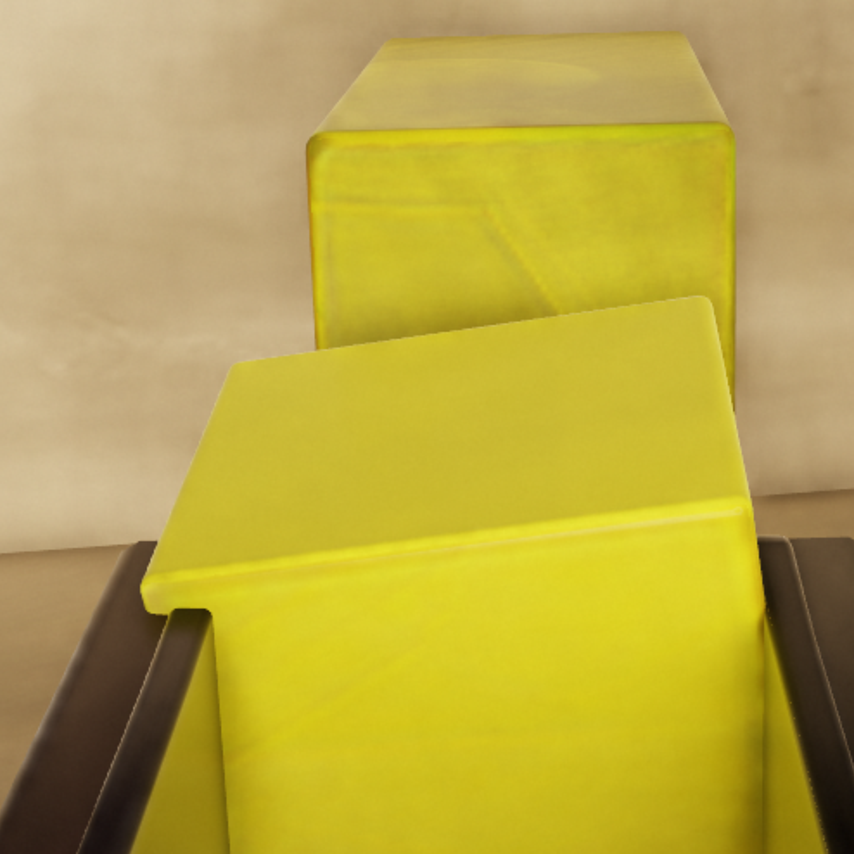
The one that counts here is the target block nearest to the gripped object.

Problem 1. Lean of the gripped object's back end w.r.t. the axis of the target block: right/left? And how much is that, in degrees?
right, 1 deg

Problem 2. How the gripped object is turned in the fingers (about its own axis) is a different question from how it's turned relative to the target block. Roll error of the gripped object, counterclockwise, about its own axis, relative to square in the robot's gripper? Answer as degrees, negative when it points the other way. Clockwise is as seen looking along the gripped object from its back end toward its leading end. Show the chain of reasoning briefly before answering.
Across its leading end, its midline runs from [276, 570] to [739, 507]
Square in the fingers, that would run from [271, 538] to [741, 540]
So it's rolled about 9° counterclockwise
Final answer: +9

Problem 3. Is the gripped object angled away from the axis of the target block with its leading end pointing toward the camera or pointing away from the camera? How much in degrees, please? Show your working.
If it were straight, the gripped object would be seen about 21° from end-on
It's seen about 28° from end-on
Its back end leans 28 - 21 = 7° away from the camera, so its leading end points toward the camera
Final answer: toward, 7 deg

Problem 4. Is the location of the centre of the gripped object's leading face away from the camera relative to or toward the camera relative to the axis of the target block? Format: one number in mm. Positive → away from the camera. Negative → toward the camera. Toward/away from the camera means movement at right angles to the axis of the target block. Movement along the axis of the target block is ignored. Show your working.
Leading end at [505, 539], target block at [523, 337]
Gap along the axis ≈ 15.0 mm
Pushed straight on, it lands at [511, 461]
Its miss has a component of 124.3 px away from the camera
Scale that way ≈ 13.83 px/mm
Offset = 124.3 / 13.83 = 9.0 mm
Final answer: +9.0

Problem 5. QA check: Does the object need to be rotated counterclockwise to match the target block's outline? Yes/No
No

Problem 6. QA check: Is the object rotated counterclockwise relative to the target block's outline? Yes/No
Yes

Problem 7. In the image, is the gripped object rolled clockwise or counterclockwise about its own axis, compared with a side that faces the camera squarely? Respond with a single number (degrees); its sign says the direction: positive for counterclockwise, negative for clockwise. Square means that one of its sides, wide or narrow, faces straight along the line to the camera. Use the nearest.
+12
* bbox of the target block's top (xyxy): [300, 123, 738, 539]
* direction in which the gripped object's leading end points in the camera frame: [0.03, -0.37, 0.93]
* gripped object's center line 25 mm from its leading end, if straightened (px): [490, 718]
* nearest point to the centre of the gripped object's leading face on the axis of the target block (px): [518, 402]
